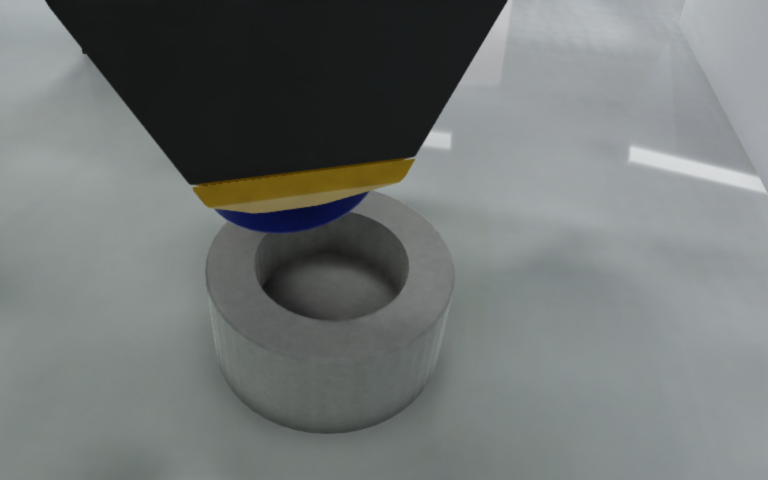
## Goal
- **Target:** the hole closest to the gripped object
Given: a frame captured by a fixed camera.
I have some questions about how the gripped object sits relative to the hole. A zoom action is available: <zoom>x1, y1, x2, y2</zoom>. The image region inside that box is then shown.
<zoom>30, 40, 450, 460</zoom>
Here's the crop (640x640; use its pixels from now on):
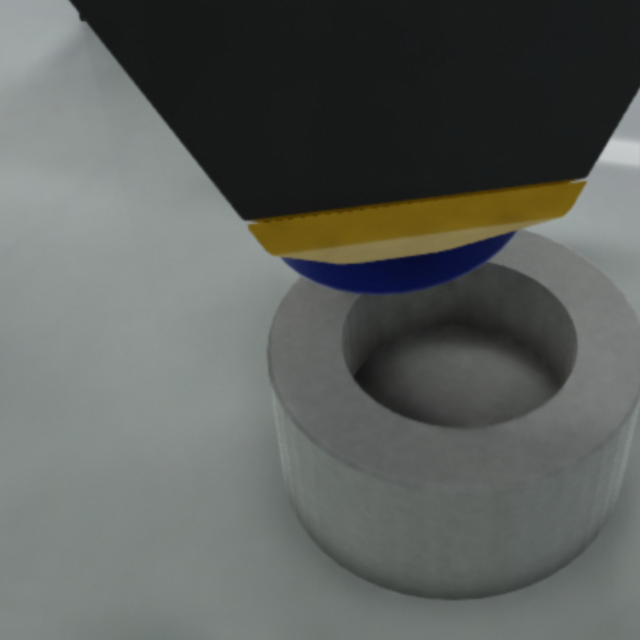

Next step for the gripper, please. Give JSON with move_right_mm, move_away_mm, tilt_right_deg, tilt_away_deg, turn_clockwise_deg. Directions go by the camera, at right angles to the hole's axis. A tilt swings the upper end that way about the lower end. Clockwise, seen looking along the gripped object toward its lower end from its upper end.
{"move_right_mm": 11.0, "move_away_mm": 2.4, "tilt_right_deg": 8, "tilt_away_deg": 3, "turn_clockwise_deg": 0}
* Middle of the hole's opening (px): x=460, y=336
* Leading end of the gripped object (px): x=400, y=205
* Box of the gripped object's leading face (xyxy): [269, 124, 531, 300]
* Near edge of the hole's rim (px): x=461, y=427
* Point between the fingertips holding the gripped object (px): x=378, y=144
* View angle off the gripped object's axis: 49.4°
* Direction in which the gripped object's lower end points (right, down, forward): [0.06, 0.68, 0.73]
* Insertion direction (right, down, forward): [-0.09, 0.72, 0.69]
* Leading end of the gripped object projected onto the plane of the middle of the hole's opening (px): x=401, y=344
